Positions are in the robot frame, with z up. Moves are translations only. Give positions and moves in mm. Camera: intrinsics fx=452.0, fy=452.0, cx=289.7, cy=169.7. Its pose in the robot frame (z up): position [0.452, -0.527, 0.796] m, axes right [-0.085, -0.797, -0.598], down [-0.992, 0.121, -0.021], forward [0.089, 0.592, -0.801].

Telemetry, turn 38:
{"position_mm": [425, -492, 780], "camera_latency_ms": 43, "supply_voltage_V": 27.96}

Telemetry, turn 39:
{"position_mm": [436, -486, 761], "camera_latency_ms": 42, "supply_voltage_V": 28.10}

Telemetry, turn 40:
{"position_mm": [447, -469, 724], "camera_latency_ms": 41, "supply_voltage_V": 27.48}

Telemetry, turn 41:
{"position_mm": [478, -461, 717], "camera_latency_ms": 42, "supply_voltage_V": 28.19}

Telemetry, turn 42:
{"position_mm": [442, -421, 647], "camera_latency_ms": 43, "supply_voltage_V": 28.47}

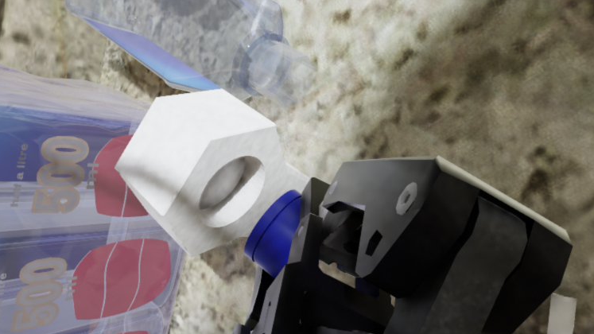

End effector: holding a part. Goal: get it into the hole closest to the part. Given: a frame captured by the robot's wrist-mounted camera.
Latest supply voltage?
28.47 V
